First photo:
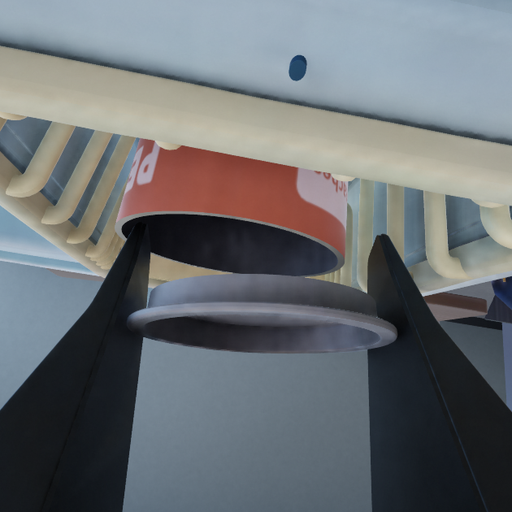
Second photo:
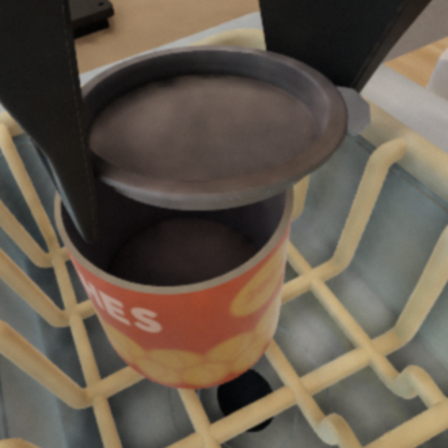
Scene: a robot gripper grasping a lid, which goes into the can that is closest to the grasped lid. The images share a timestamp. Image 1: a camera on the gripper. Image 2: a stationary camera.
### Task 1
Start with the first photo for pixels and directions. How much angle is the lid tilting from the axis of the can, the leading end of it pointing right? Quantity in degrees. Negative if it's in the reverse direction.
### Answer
-5.3
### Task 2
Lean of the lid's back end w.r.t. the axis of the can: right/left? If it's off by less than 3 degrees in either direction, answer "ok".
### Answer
Right
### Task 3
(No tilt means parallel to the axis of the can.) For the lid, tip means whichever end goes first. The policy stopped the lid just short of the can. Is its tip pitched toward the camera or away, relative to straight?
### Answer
Its tip is pitched away from the camera.
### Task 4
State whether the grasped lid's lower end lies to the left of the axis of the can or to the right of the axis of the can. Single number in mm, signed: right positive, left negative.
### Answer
11
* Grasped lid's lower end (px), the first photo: (261, 304)
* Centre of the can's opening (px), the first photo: (230, 250)
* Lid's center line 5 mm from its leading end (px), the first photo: (261, 323)
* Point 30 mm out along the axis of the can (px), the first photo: (210, 365)
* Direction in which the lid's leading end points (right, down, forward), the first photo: [0.04, -0.90, 0.44]
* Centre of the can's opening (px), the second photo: (168, 184)
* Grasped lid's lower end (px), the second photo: (198, 129)
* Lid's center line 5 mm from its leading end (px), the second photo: (197, 112)
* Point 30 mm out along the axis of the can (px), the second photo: (153, 94)
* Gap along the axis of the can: 13 mm
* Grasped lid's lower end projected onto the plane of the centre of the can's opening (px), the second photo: (201, 165)
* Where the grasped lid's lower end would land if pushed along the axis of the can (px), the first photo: (268, 255)
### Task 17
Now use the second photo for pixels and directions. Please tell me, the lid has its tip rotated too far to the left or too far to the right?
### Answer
Too far to the left.
